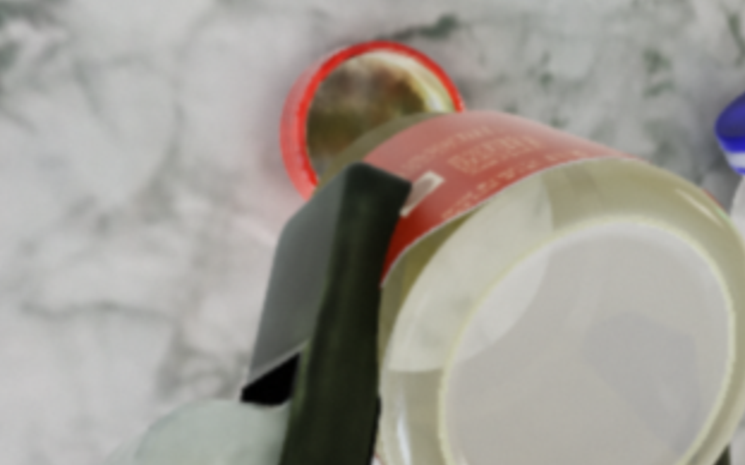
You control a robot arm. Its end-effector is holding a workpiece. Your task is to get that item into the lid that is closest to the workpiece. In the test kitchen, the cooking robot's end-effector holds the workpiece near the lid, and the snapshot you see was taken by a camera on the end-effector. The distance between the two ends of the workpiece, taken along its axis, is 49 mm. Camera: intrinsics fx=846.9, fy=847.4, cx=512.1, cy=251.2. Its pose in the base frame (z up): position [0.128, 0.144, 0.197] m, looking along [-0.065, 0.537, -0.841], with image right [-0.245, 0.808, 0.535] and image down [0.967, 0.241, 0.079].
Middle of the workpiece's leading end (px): [432, 246]
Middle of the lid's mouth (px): [389, 136]
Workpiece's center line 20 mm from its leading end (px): [486, 291]
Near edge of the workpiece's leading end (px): [297, 245]
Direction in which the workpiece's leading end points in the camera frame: [-0.43, -0.29, 0.86]
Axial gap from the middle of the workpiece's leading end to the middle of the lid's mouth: 71 mm
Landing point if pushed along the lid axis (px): [285, 222]
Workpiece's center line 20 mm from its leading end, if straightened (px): [503, 258]
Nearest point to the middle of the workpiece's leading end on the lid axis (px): [568, 121]

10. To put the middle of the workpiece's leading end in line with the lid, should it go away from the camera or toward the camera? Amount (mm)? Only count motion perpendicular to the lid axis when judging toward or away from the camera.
Away, 24 mm

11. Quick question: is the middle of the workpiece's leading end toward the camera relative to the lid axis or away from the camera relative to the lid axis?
Toward

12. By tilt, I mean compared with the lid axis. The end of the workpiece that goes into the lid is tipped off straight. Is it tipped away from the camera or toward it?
away

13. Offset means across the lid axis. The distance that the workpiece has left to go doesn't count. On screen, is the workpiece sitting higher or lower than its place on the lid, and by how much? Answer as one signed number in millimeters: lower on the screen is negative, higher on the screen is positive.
-20 mm

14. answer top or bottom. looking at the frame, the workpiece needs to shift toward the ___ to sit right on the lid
top

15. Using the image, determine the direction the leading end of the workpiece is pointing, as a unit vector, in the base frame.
[-0.23, 0.05, -0.97]

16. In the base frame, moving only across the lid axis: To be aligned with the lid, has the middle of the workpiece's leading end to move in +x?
No

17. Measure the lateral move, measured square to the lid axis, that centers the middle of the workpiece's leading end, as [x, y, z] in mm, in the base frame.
[-25.6, 18.2, 0.0]

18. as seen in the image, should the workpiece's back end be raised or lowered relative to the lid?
it should be raised.

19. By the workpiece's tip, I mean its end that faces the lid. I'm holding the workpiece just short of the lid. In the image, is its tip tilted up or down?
Up
